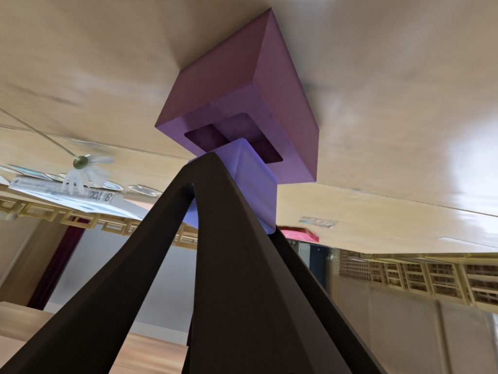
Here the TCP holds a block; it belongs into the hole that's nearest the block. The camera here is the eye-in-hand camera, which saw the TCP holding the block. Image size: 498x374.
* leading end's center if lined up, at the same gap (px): (230, 164)
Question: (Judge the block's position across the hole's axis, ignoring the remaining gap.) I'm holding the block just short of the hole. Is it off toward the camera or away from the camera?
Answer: It's off away from the camera.
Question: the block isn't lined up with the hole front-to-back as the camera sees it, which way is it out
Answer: back, away from the camera
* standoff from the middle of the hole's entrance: 8.1 mm
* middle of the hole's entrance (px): (234, 148)
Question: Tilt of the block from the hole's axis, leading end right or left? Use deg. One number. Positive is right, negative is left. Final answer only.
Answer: -1
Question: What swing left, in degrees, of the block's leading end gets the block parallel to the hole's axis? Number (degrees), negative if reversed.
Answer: -1
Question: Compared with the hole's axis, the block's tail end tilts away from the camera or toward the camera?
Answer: toward
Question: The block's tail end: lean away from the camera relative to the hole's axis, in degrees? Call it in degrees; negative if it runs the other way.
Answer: -13
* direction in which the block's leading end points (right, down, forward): [0.12, -0.83, 0.54]
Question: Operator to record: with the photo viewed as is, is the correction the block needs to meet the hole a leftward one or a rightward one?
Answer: Leftward
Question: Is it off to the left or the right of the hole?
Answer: right
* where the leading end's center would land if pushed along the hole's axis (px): (237, 153)
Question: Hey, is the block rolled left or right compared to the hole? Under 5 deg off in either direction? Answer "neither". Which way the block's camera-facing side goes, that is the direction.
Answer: neither
